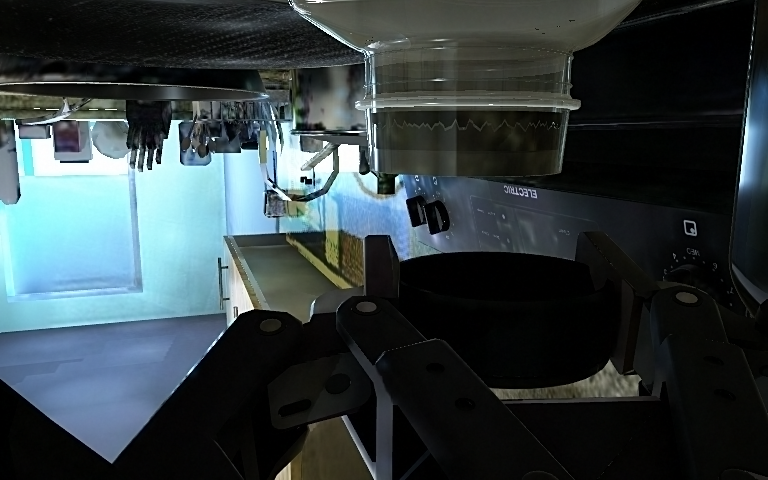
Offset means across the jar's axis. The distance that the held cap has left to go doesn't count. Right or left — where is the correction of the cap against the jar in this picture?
Left
